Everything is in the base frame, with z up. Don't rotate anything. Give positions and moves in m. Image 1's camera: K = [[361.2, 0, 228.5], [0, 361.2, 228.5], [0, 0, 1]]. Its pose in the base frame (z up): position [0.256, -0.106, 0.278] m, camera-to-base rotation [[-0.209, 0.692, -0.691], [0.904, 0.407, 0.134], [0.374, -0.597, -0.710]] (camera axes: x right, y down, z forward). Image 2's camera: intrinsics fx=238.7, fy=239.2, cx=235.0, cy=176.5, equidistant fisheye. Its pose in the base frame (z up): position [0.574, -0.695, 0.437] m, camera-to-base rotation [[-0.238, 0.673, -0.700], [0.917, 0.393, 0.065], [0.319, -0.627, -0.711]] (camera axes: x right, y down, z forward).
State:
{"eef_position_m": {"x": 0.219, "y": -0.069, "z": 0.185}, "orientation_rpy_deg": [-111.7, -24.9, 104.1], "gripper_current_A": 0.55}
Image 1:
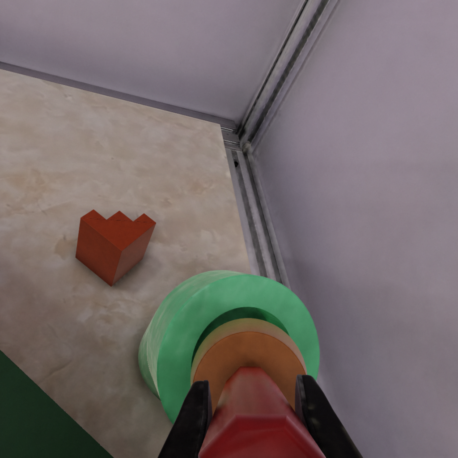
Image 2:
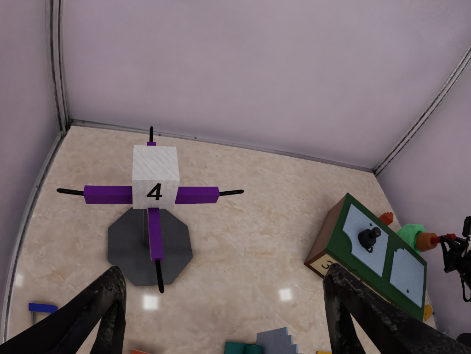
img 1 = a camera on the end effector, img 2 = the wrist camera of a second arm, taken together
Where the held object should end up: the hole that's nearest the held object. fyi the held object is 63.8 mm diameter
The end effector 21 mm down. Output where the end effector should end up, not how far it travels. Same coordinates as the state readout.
{"x": 0.219, "y": -0.069, "z": 0.164}
